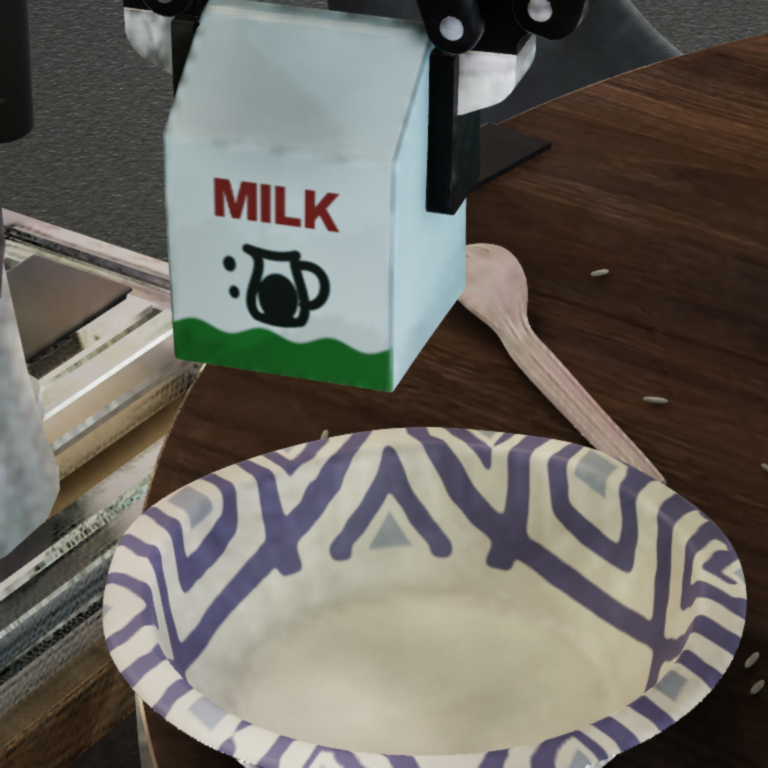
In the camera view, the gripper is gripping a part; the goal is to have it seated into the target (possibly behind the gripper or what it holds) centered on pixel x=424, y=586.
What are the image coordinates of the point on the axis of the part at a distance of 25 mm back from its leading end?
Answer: [320, 225]
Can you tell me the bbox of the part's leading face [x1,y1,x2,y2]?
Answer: [173, 261, 465, 398]
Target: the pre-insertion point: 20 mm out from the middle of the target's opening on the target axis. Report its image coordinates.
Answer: [424, 514]
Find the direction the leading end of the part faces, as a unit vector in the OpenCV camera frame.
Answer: [0.00, 0.87, 0.49]
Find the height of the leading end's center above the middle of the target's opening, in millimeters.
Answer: 70.7
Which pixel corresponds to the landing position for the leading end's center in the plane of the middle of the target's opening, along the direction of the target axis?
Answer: [328, 591]
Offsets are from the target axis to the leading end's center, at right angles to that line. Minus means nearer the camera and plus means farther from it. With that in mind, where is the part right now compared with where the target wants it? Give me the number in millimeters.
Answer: -1.4 mm
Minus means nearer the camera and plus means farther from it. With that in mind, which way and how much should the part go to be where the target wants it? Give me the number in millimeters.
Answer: +1.4 mm
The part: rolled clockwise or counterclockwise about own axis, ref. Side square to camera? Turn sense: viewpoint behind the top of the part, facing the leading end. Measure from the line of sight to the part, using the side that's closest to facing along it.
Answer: clockwise
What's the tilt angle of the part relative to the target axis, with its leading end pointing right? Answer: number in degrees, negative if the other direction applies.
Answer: 0
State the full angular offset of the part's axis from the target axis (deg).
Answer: 1
